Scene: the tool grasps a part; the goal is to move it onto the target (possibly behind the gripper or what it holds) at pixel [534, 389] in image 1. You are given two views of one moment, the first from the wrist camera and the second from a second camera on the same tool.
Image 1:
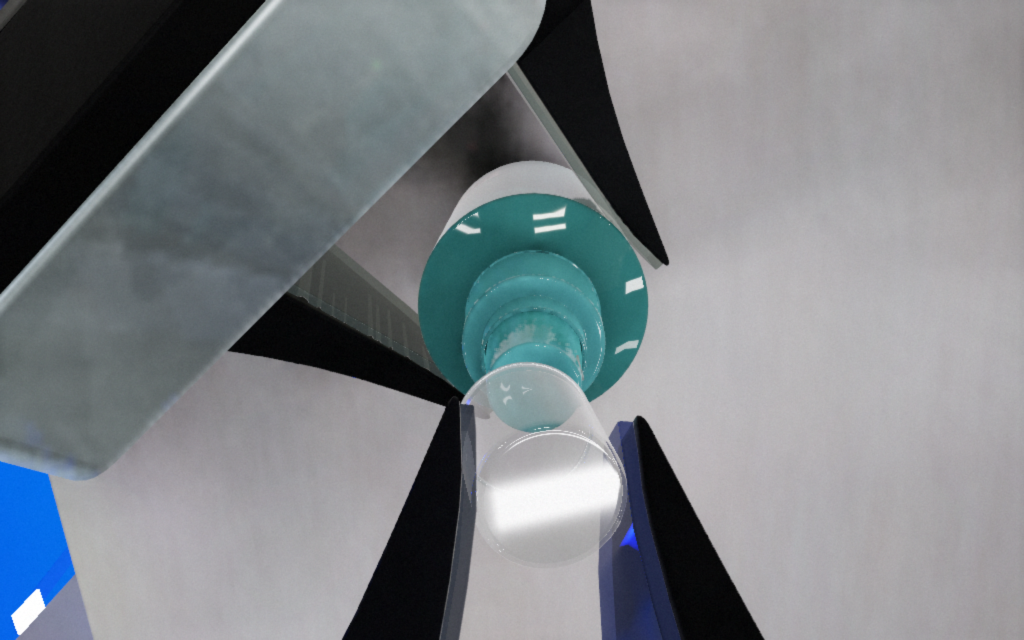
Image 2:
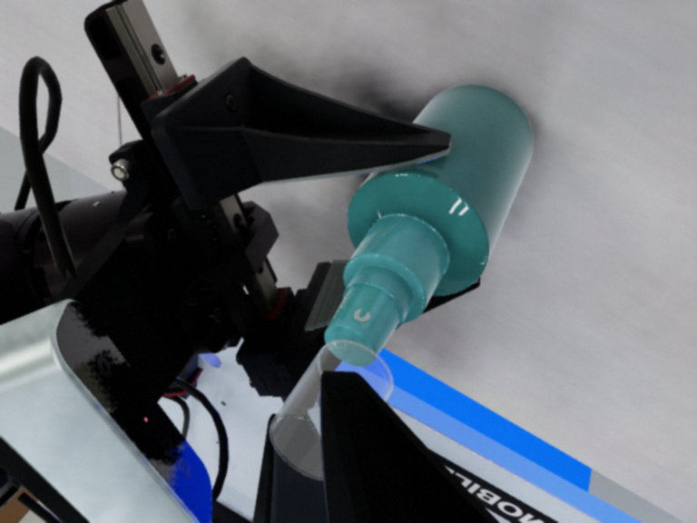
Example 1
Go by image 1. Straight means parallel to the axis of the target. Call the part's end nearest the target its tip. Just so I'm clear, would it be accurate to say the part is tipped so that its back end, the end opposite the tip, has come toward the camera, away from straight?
Yes

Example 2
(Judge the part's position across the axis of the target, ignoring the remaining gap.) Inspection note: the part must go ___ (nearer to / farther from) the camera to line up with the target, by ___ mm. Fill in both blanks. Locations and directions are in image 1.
Nearer to, 5 mm

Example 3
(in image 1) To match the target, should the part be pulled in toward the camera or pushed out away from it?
Pulled in

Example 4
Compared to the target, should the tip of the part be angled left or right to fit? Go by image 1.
Right.

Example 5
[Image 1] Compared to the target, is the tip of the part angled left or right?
Left.

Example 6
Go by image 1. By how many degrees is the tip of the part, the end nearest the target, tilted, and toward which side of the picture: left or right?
8° to the left

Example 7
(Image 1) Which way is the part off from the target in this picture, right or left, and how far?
Left, 1 mm
